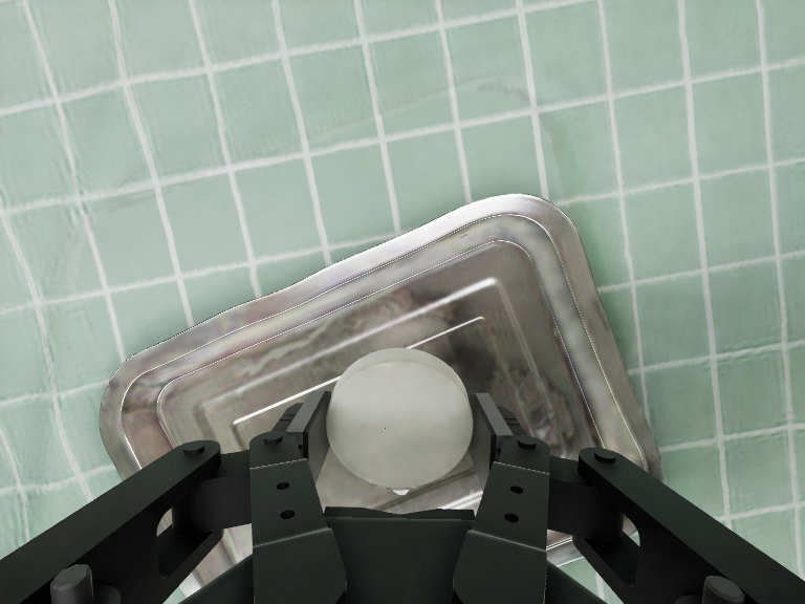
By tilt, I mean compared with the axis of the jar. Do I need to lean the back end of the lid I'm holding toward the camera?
Yes.
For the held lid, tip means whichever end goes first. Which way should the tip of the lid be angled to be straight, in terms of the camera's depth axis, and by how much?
Away from the camera, 10.9°
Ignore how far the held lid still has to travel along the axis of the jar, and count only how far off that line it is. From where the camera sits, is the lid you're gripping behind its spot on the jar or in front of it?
In front
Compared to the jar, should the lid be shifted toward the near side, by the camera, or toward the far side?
Toward the far side, 18 mm.
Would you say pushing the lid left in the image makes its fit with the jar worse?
No
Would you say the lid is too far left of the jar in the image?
No
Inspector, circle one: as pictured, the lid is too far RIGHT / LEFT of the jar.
Right
